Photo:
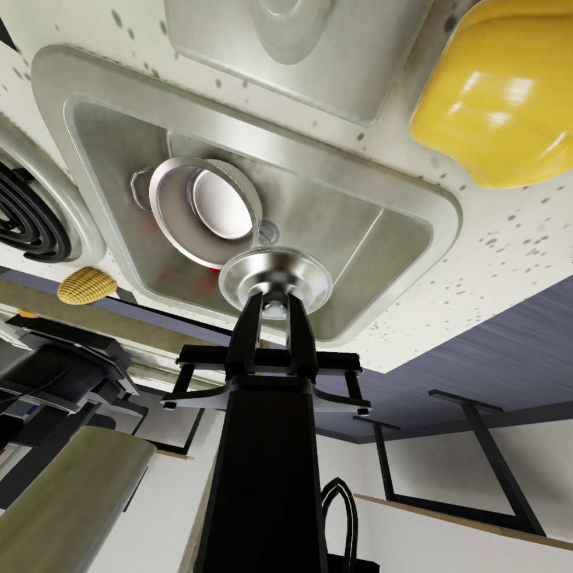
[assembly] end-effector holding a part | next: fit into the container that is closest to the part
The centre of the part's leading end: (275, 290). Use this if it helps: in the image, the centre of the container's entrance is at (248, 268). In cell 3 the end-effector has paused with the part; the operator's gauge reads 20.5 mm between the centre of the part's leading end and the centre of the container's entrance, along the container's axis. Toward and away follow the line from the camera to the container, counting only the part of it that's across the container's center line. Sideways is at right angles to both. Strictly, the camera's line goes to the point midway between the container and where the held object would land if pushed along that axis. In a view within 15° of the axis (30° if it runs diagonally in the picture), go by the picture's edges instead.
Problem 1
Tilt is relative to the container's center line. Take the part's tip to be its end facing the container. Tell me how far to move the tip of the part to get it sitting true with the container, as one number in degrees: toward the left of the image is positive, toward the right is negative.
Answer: -10°

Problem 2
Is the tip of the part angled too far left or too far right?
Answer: Too far left

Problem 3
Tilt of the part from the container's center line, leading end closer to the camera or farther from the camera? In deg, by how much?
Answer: Closer, 6°

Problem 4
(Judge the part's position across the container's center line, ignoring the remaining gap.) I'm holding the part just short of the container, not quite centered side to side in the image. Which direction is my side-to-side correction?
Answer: Leftward.
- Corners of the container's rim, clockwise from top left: (46, 82), (448, 227), (332, 345), (141, 291)
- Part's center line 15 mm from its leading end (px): (275, 306)
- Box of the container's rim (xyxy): [46, 82, 448, 345]
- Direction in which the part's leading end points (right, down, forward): [0.02, -0.80, 0.60]
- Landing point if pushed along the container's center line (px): (280, 275)
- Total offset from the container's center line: 2.86 cm
